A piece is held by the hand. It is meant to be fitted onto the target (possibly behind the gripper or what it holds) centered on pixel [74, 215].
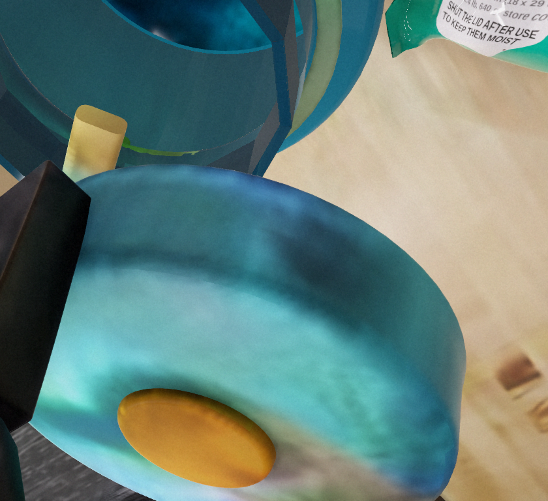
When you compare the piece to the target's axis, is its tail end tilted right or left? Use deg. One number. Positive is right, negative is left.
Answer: -5

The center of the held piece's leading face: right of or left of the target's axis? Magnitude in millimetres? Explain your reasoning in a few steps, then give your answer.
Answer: Leading end at [231, 332], target at [74, 215]
Gap along the axis ≈ 26.9 mm
Pushed straight on, it lands at [254, 217]
Its miss has a component of 170.4 px right
Scale that way ≈ 5.39 px/mm
Offset = 170.4 / 5.39 = 31.6 mm
=> right, 31.6 mm

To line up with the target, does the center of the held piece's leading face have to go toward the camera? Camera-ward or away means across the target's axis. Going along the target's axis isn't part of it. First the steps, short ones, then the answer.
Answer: Leading end at [231, 332], target at [74, 215]
Gap along the axis ≈ 26.9 mm
Pushed straight on, it lands at [254, 217]
Its miss has a component of 55.3 px toward the camera
Scale that way ≈ 3.87 px/mm
Offset = 55.3 / 3.87 = 14.3 mm
=> no
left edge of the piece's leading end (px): [22, 248]
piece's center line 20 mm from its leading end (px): [193, 447]
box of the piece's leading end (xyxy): [23, 158, 465, 448]
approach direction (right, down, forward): [0.17, -0.69, 0.70]
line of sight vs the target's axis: 46 degrees
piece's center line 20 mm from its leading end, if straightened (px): [208, 445]
